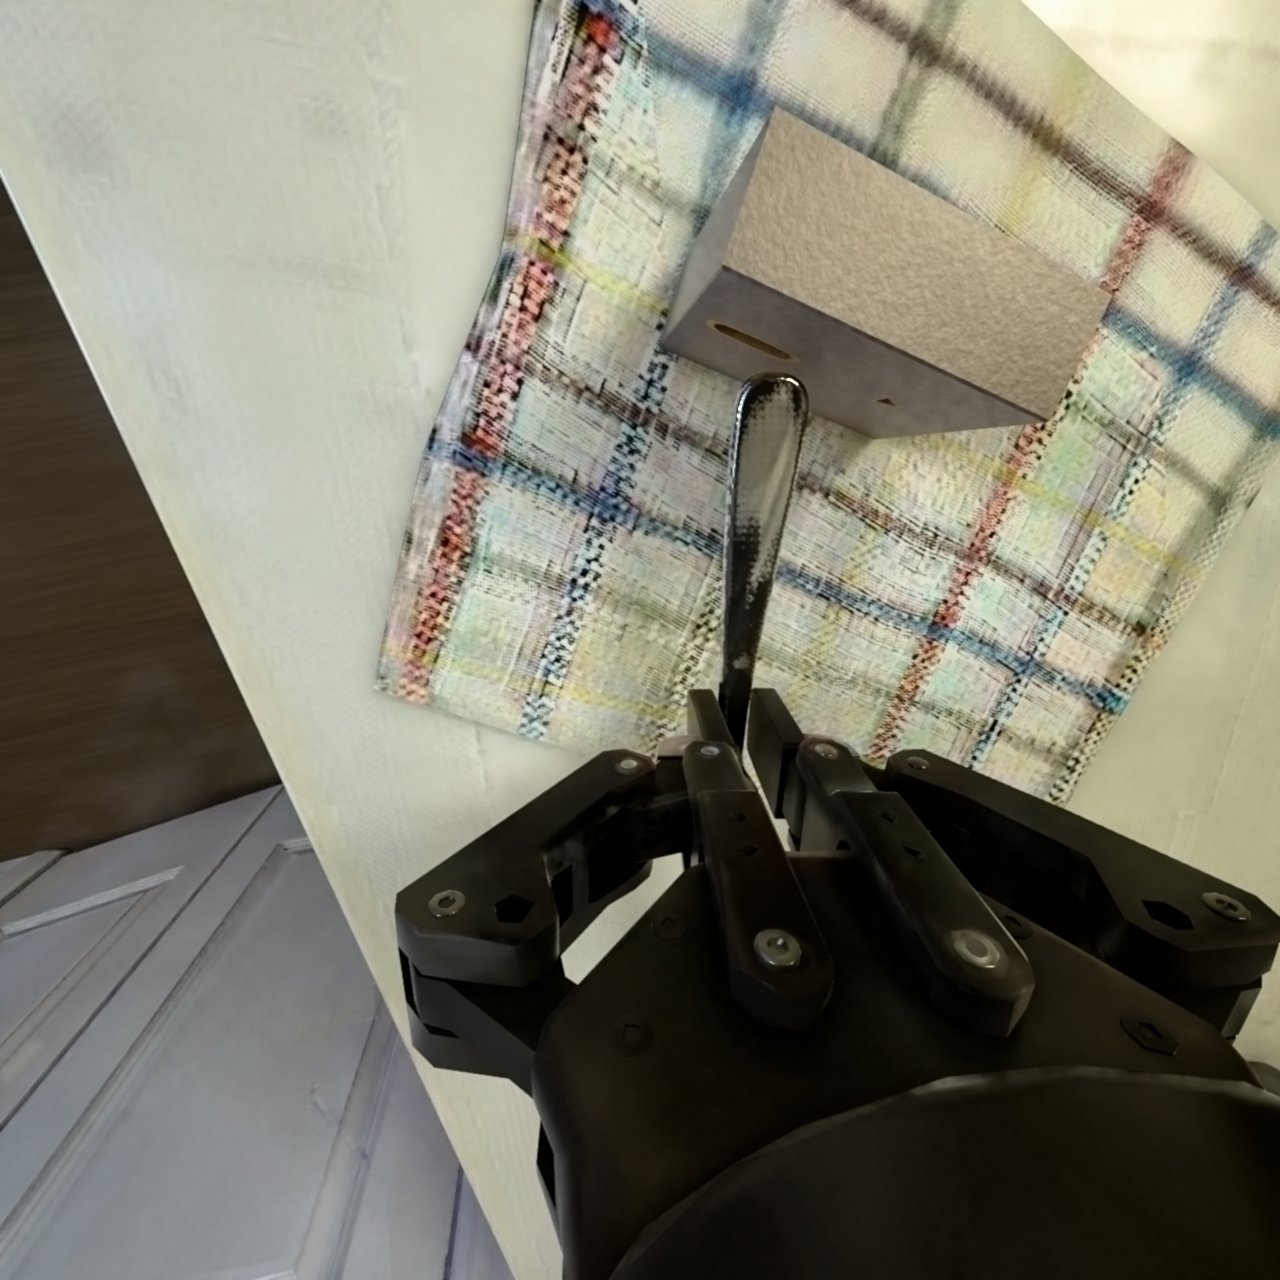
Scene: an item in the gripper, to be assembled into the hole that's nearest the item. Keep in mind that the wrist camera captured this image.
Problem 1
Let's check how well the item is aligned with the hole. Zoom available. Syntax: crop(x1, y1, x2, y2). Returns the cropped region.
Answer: crop(530, 320, 970, 760)
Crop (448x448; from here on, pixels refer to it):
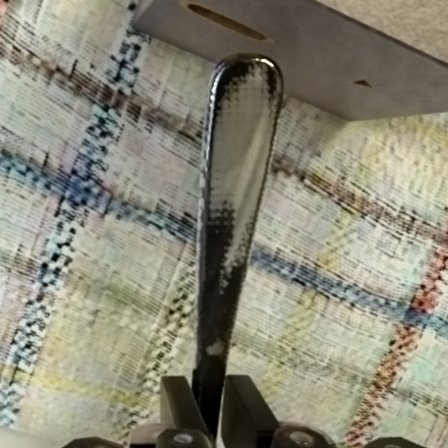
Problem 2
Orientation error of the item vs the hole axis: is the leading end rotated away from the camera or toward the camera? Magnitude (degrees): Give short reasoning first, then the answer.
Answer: If it were straight, the item would be seen about 75° from end-on
It's seen about 85° from end-on
Its back end leans 85 - 75 = 10° away from the camera, so its leading end points toward the camera
Final answer: toward, 10°
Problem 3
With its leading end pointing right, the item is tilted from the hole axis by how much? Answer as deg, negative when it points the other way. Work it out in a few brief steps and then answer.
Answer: Leading end at [251, 52]
50 mm back along its center line: [223, 257]
If it were straight, that would be at [176, 251]
The difference has a component of 47.9 px right
At about 3.78 px/mm, that's 47.9 / 3.78 = 12.7 mm
Its back end leans asin(12.7 / 50) = 15° that way, so its leading end points left
Final answer: -15
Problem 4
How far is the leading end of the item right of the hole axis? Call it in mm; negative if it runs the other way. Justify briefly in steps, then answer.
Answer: Leading end at [251, 52], hole at [227, 22]
Gap along the axis ≈ 4.0 mm
Pushed straight in, it lands at [257, 35]
Its miss has a component of 33.1 px right
Scale that way ≈ 4.25 px/mm
Offset = 33.1 / 4.25 = 7.8 mm
Final answer: 7.8
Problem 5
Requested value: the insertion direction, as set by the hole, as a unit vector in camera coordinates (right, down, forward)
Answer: [0.33, -0.92, -0.24]
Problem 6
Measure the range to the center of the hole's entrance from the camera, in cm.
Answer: 15.1 cm
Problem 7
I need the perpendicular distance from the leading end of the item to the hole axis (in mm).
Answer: 7.9 mm
